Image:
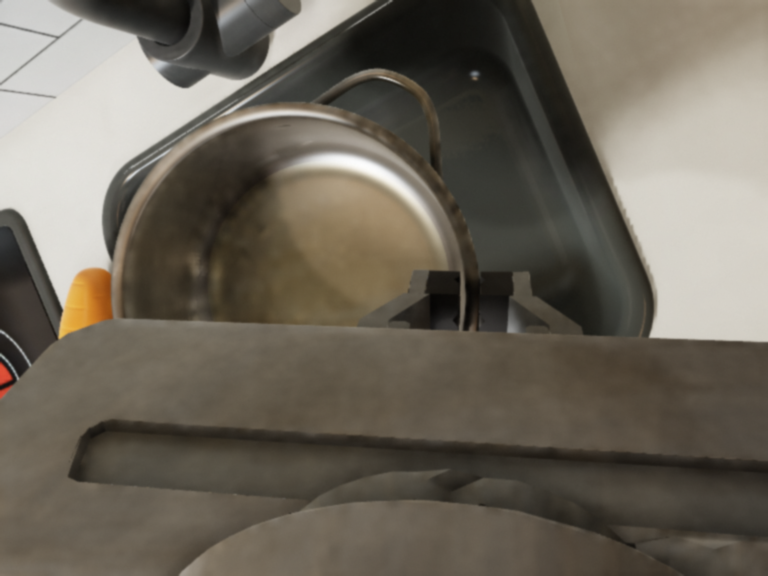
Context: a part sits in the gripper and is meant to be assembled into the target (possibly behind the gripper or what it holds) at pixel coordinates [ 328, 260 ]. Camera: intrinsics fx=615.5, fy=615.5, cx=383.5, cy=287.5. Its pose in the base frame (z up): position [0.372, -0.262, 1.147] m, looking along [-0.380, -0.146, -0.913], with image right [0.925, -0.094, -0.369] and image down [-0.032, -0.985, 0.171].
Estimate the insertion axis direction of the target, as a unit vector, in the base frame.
[0.00, 0.00, -1.00]

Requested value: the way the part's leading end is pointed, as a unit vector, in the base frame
[-0.23, -0.09, -0.97]

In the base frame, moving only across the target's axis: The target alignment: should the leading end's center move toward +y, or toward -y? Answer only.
+y

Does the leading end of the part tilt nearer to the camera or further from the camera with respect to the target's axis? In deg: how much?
further, 14°

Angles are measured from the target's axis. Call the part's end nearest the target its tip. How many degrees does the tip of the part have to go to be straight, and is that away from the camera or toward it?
14°, toward the camera

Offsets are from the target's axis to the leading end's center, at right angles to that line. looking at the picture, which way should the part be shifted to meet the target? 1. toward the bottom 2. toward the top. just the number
2

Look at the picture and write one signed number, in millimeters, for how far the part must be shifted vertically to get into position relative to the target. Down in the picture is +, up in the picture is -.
-10.1 mm

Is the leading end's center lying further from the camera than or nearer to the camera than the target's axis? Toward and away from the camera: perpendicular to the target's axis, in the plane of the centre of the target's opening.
nearer

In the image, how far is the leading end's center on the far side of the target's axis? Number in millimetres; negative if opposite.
-13.1

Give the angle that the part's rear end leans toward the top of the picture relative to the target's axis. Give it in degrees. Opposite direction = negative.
2

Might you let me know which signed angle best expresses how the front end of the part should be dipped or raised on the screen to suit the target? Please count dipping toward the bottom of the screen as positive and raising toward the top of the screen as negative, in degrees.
-2°

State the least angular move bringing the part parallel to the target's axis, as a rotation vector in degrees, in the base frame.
[5, -13, 0]

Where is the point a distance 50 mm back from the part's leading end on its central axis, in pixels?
(288, 296)

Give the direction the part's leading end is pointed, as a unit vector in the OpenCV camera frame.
[0.15, -0.07, 0.99]

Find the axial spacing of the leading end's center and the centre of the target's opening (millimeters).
33.3 mm

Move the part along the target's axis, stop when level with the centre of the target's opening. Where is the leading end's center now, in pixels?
(360, 273)

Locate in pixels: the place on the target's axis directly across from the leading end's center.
(291, 270)
